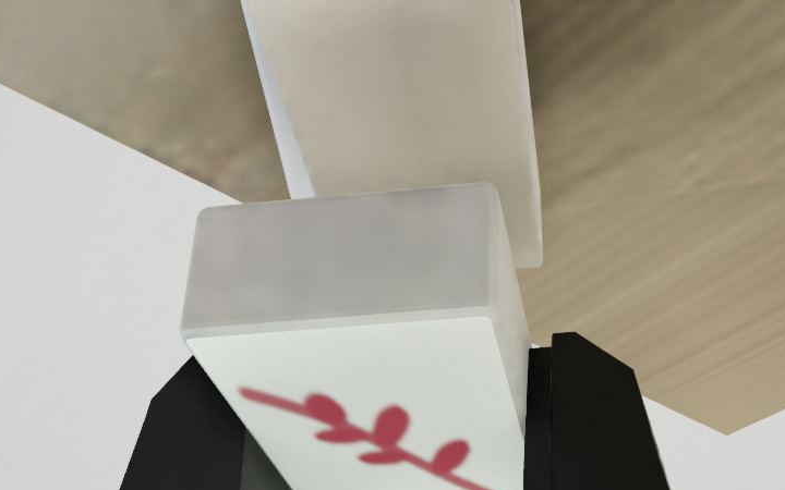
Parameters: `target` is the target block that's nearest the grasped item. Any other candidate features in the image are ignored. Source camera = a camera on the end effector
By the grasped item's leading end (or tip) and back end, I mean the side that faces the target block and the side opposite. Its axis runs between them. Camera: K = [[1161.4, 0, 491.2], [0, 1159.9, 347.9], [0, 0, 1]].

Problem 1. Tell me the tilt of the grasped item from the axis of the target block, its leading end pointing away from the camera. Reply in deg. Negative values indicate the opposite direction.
-3
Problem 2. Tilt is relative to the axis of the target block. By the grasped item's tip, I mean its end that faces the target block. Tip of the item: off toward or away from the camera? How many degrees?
Toward, 3°
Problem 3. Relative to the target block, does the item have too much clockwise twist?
No.
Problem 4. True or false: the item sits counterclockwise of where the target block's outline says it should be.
True.
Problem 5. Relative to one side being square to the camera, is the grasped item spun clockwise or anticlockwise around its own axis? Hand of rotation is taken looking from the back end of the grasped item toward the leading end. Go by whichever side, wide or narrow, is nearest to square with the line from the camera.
anticlockwise
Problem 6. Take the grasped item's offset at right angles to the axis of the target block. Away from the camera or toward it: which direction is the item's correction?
Toward the camera.
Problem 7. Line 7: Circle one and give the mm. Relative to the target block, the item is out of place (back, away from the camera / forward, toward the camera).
Back, away from the camera, 8.3 mm
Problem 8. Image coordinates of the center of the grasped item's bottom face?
(406, 345)
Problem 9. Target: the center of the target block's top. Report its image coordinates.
(409, 134)
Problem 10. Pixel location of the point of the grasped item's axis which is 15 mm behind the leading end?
(401, 461)
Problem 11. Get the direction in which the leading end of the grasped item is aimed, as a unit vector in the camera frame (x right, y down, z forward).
[0.00, -0.87, 0.50]
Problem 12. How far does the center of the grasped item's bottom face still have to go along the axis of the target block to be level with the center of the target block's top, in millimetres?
26.1 mm
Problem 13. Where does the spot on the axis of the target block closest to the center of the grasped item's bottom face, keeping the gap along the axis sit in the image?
(402, 305)
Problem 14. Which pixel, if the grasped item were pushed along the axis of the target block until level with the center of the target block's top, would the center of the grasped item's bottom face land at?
(412, 178)
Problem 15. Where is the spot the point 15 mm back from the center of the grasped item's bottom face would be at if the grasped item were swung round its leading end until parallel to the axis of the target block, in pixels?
(401, 458)
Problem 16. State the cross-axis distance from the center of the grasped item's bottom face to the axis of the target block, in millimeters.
8.3 mm
